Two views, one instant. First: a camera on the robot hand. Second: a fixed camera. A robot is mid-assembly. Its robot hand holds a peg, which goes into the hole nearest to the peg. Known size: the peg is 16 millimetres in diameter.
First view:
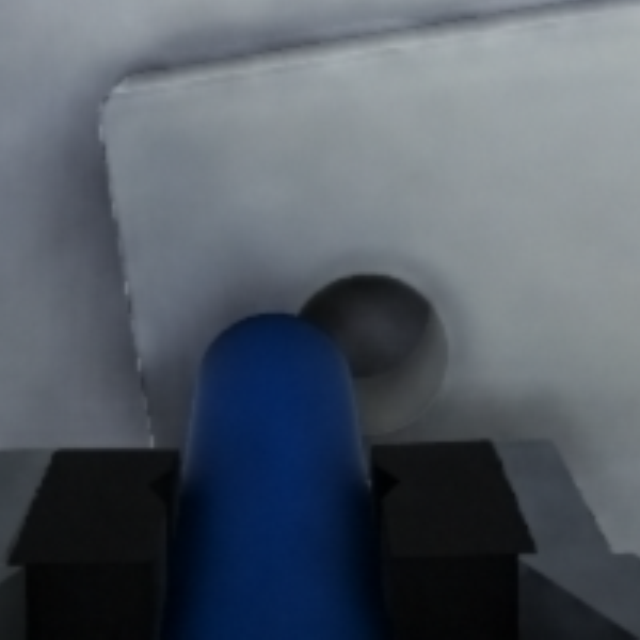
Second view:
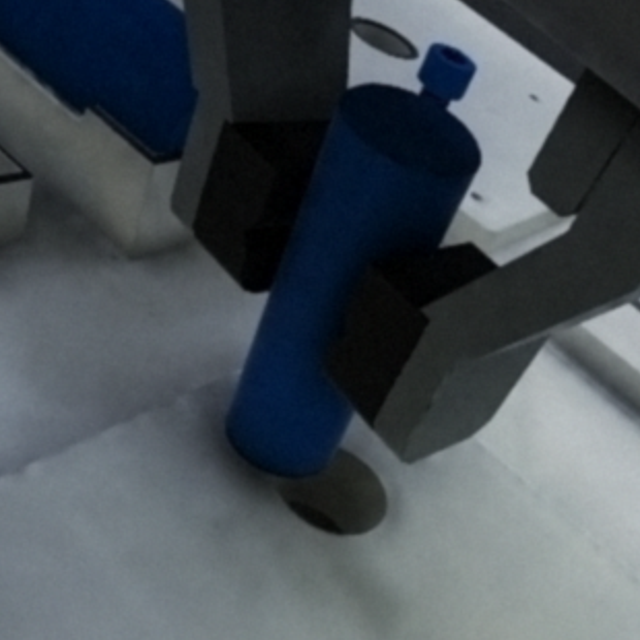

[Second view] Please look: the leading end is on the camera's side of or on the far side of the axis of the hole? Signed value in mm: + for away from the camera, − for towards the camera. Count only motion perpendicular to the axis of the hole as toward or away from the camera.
3
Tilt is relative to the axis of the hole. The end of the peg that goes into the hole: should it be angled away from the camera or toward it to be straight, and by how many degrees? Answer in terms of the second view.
Toward the camera, 3.5°
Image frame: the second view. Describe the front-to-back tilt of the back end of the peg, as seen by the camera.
Leaning toward the camera
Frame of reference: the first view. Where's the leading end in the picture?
(273, 385)
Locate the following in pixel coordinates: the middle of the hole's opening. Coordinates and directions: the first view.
(367, 355)
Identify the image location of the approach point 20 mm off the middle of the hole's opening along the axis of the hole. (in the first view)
(387, 454)
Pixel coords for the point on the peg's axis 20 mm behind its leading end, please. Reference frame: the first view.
(274, 509)
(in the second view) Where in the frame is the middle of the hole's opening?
(331, 486)
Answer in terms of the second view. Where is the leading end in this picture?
(279, 435)
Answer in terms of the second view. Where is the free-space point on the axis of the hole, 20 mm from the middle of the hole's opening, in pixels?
(389, 383)
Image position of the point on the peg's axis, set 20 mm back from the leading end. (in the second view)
(325, 330)
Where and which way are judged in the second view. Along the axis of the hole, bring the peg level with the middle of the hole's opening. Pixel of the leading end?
(276, 442)
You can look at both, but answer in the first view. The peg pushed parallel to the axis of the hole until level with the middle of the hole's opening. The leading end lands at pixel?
(274, 379)
